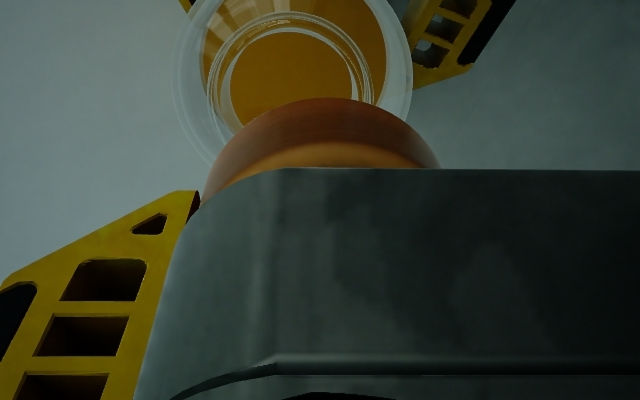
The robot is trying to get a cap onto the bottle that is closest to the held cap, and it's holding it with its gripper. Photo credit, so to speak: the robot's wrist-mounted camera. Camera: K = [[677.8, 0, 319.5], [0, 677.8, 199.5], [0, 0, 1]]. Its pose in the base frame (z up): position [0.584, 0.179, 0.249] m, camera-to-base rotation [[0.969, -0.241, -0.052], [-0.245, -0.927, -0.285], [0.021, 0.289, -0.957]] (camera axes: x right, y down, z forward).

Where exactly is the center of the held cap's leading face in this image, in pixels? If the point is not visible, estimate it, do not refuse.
(325, 212)
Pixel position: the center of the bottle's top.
(289, 103)
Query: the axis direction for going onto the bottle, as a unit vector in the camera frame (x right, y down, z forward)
[-0.02, -0.29, 0.96]
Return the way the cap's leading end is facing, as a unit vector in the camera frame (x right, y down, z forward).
[-0.04, -0.44, 0.90]
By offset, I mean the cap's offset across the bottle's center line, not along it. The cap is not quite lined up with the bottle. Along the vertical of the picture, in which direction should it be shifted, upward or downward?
Upward
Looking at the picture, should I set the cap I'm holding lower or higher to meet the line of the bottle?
higher
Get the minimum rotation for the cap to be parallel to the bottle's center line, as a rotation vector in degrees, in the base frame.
[-9, 1, 0]
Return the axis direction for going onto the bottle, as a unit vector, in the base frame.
[0.00, 0.00, -1.00]
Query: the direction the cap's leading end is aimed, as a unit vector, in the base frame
[0.02, 0.16, -0.99]
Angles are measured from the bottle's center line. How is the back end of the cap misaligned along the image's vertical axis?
Tilted down
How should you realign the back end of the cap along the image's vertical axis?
Tilt it up
